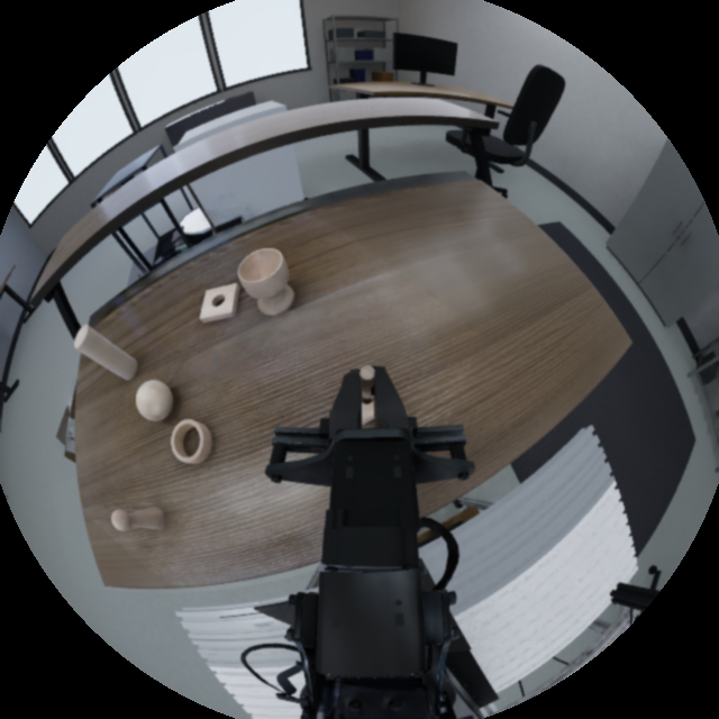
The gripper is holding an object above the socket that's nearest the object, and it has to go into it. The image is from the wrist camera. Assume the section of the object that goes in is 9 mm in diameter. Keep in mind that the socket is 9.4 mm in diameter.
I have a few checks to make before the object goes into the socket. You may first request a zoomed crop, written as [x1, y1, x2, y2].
[300, 310, 420, 430]
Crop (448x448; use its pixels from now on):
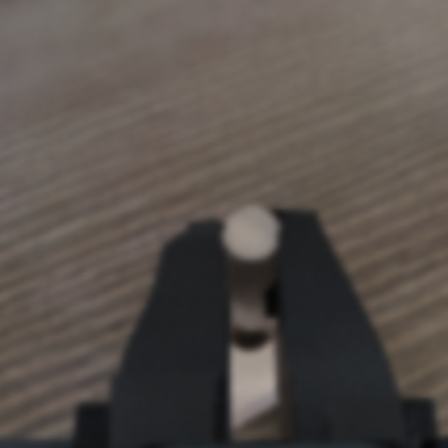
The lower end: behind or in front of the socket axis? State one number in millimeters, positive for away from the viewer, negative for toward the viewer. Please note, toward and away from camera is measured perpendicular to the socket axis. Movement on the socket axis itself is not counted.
-0.2
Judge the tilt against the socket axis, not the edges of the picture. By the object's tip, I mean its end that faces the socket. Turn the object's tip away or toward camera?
toward
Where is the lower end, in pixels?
(252, 309)
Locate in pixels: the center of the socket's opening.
(250, 328)
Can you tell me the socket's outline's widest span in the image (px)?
47
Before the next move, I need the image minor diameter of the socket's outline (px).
44
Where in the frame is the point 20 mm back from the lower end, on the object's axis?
(251, 282)
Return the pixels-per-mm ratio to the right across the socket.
4.7
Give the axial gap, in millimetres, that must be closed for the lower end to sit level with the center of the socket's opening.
Can't tell exactly at this size: about 6 to 28 mm. A closer look would settle it.
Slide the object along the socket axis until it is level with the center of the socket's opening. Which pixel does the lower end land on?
(252, 329)
